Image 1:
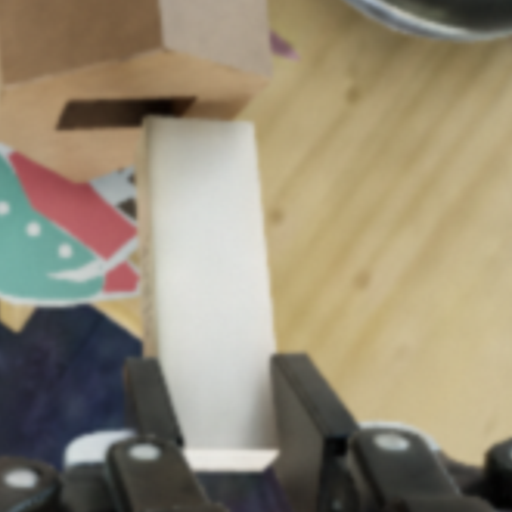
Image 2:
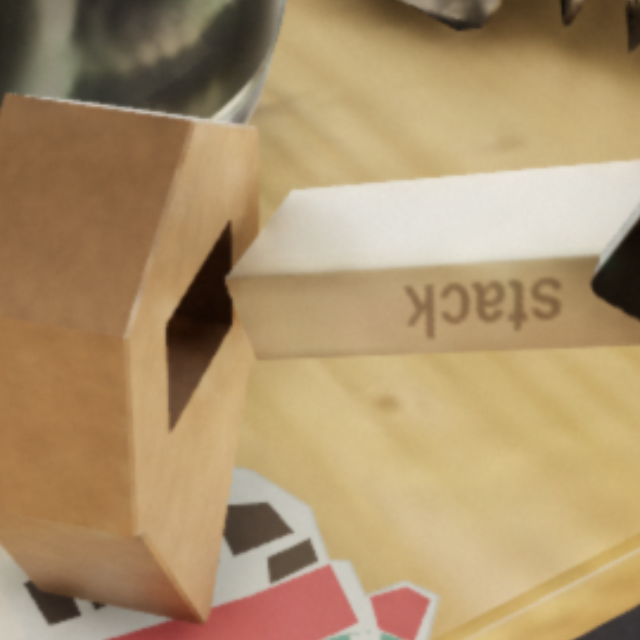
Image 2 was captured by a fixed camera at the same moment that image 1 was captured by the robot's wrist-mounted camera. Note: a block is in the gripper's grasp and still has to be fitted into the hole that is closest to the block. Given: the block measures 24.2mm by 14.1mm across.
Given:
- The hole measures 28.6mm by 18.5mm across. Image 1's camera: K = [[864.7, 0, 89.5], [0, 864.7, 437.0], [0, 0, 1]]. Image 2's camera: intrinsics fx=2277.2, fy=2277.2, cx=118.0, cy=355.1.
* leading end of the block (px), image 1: (192, 138)
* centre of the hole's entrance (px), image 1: (123, 114)
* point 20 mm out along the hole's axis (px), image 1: (132, 205)
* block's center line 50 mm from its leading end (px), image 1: (206, 343)
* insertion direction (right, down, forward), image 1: [-0.10, -0.99, -0.03]
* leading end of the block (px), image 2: (273, 274)
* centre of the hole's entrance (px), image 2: (200, 324)
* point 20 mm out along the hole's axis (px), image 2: (338, 348)
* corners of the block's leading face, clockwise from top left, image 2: (291, 188), (321, 269), (254, 362), (221, 279)
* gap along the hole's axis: 6.0 mm
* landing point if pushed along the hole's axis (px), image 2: (233, 267)
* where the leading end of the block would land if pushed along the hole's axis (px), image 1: (189, 111)

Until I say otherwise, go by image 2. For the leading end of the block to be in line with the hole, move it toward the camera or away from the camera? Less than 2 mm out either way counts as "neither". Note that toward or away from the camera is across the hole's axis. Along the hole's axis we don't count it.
toward

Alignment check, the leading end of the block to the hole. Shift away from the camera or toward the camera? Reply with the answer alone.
toward

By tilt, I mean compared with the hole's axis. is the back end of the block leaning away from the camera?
no

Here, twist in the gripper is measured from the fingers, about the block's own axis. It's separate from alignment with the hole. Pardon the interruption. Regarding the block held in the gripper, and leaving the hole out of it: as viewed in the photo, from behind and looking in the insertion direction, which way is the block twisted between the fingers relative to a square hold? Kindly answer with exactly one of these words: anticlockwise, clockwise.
clockwise

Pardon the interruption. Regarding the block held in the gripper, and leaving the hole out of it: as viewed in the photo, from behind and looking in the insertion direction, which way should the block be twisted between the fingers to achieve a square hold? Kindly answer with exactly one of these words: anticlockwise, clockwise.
anticlockwise

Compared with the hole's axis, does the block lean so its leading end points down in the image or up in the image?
down

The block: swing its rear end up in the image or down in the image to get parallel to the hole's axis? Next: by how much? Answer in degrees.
down, 11°

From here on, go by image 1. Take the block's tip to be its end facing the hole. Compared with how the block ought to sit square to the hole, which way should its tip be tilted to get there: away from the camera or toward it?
Toward it
